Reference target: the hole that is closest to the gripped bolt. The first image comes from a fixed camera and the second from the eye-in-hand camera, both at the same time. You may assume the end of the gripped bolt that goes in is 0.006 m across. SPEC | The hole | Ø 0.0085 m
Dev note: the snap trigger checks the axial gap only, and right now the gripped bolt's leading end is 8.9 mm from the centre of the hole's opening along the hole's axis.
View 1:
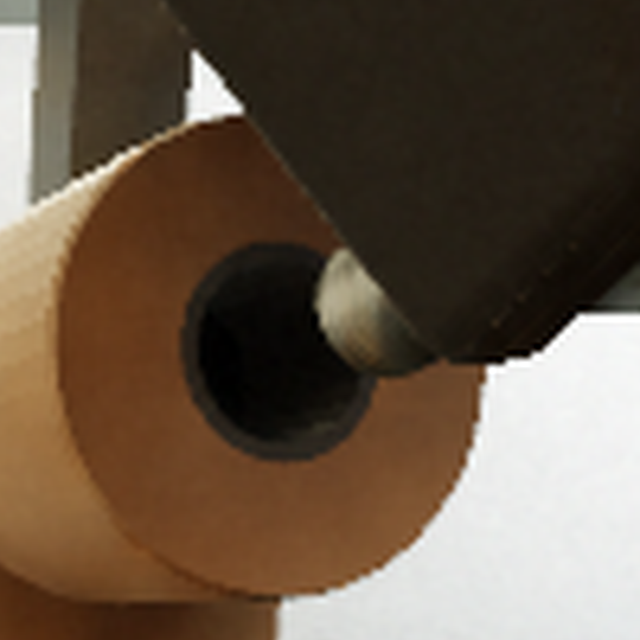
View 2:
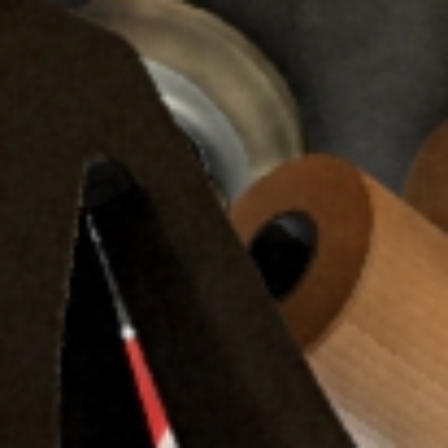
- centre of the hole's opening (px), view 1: [282, 351]
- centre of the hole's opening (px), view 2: [276, 257]
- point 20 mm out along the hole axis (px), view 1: [525, 287]
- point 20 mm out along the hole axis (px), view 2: [120, 147]
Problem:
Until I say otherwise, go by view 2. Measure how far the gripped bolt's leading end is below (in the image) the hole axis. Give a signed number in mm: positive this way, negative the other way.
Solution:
0.2
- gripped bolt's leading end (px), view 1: [372, 314]
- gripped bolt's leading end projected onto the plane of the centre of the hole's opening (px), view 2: [278, 261]
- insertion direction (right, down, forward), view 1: [-0.63, 0.08, 0.77]
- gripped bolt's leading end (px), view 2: [210, 213]
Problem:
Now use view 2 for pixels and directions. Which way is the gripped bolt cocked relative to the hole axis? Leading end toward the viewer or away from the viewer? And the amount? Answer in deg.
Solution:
away, 7°
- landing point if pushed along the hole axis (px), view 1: [277, 340]
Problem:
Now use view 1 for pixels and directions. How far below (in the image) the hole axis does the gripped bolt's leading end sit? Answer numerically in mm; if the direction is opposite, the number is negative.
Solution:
-0.5
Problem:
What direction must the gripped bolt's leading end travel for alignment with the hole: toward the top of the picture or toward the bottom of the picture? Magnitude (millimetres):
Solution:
down, 0.5 mm
